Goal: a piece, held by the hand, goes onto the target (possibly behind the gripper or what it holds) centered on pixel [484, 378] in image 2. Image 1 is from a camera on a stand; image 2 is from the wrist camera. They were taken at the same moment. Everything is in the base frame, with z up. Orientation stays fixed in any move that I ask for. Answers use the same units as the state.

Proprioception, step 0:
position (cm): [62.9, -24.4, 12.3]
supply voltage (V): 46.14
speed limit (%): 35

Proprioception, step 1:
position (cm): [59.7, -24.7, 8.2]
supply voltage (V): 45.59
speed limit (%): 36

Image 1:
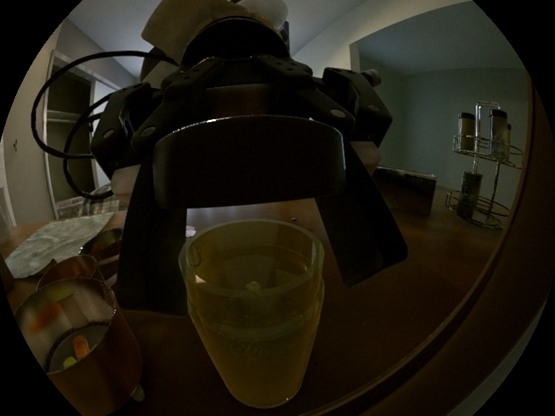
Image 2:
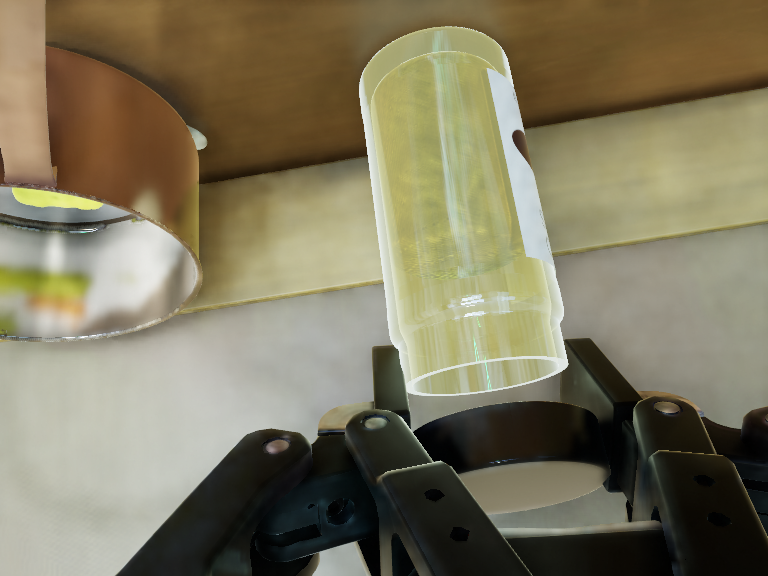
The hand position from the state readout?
[59.7, -24.7, 8.2]
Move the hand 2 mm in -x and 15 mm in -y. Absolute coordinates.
[59.5, -26.2, 8.2]
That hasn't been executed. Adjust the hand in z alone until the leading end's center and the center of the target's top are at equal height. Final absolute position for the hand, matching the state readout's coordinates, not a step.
[59.7, -24.7, 6.8]
